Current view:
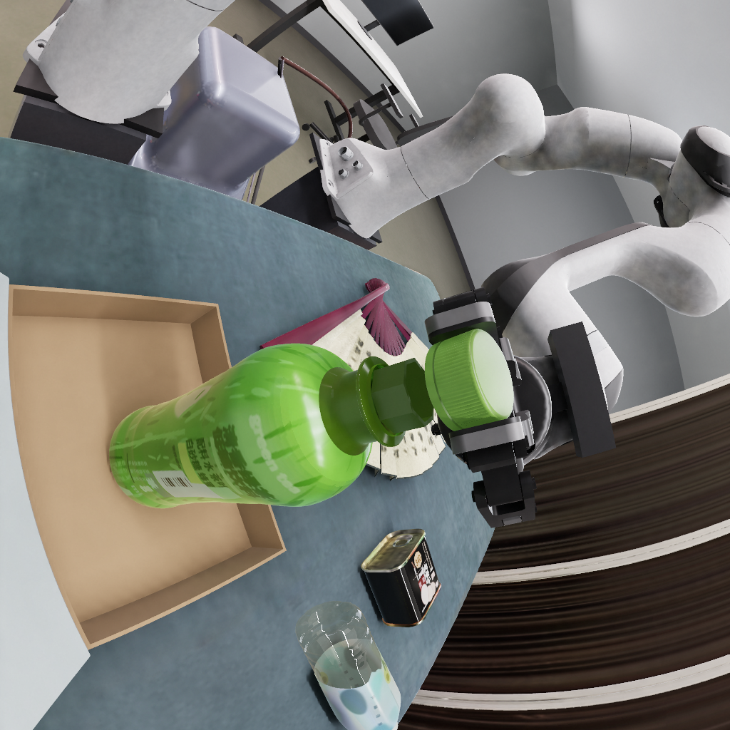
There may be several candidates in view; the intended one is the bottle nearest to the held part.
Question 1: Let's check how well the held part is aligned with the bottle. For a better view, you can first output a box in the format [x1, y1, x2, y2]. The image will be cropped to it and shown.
[360, 350, 530, 520]
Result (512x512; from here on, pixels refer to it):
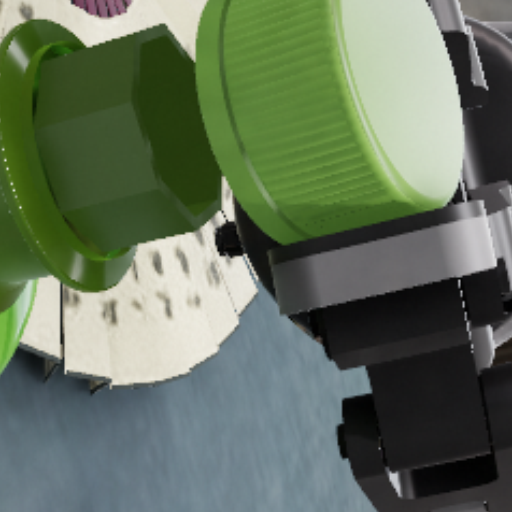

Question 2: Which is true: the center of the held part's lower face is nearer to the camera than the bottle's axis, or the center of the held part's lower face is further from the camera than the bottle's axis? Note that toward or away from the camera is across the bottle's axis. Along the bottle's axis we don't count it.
nearer

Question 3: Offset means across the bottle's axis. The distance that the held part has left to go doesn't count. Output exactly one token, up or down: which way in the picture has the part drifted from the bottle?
down

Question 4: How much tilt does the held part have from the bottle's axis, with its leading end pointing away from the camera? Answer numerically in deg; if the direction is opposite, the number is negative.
12

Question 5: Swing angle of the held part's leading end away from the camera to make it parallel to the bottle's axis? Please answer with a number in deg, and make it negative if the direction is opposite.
-12

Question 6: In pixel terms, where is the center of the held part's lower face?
[277, 112]

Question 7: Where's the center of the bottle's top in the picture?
[181, 123]

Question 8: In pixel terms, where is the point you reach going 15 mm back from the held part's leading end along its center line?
[399, 71]

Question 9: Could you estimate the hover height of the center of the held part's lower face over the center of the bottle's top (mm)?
12.2 mm

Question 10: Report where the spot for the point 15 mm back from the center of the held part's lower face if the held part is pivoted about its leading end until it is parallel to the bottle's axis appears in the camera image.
[409, 74]

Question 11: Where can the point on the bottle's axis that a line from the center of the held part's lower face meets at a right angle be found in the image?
[279, 95]

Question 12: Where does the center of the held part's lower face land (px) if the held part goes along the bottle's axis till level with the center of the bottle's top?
[176, 140]

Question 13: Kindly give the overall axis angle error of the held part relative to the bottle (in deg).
12 degrees

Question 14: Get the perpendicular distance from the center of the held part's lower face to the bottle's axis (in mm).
3.1 mm
